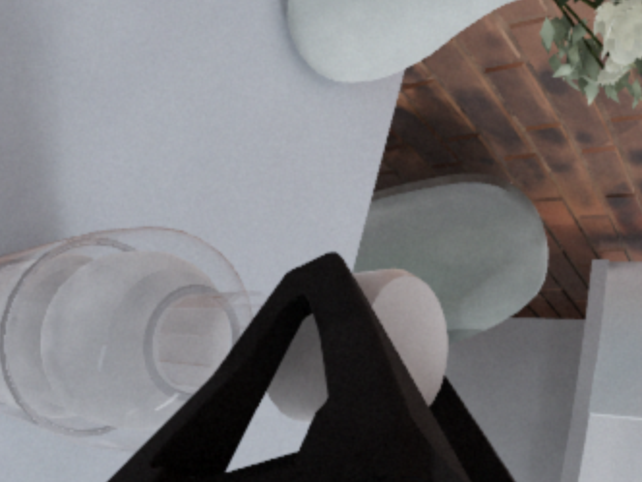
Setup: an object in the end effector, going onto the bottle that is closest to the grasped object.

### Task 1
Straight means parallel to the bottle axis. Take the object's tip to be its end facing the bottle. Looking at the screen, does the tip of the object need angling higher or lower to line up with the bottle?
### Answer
Higher
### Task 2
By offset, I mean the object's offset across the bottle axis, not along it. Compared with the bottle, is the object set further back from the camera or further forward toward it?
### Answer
Further forward
